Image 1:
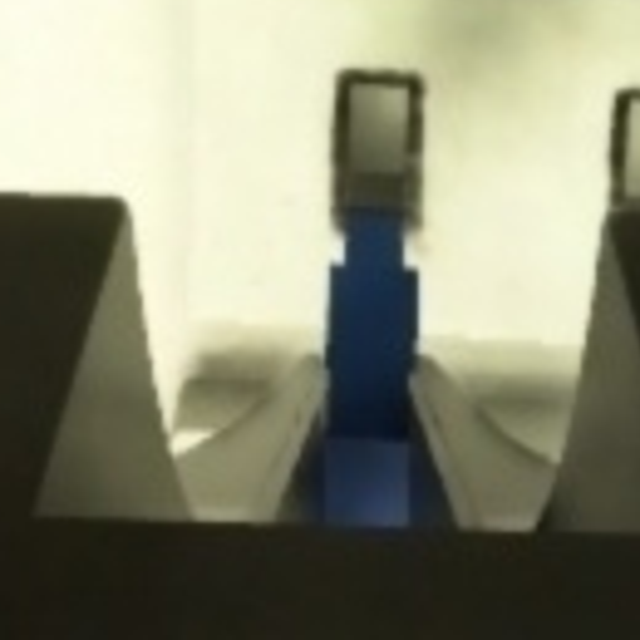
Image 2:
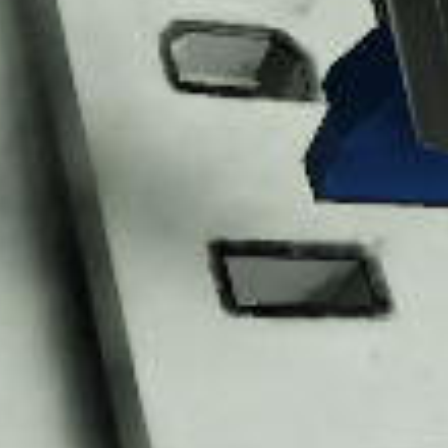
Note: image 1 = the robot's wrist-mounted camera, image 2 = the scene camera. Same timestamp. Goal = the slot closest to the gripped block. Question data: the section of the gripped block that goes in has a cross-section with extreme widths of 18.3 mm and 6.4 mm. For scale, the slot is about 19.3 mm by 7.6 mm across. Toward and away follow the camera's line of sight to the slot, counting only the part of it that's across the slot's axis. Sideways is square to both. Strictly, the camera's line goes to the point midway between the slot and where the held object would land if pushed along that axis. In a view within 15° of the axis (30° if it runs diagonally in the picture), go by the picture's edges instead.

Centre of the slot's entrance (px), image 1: [376, 155]
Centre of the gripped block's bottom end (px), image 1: [371, 283]
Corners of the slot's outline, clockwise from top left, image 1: [349, 84], [408, 87], [404, 226], [345, 222]
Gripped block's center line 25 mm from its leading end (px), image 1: [366, 473]
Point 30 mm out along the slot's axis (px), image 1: [368, 339]
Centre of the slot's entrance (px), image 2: [302, 279]
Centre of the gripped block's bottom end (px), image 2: [380, 184]
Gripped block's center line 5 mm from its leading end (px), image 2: [396, 155]
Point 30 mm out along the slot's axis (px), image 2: [400, 119]
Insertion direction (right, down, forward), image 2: [-0.37, 0.56, 0.74]
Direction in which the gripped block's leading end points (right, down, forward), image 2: [-0.34, 0.57, 0.74]
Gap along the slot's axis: 19.0 mm
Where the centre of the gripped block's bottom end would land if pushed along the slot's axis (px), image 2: [319, 280]
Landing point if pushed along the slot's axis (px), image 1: [376, 172]
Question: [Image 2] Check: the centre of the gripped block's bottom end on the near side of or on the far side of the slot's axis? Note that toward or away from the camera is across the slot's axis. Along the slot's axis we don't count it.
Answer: Far side
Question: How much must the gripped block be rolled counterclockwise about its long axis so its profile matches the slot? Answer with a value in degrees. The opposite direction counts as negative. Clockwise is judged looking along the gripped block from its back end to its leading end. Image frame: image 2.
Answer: +1
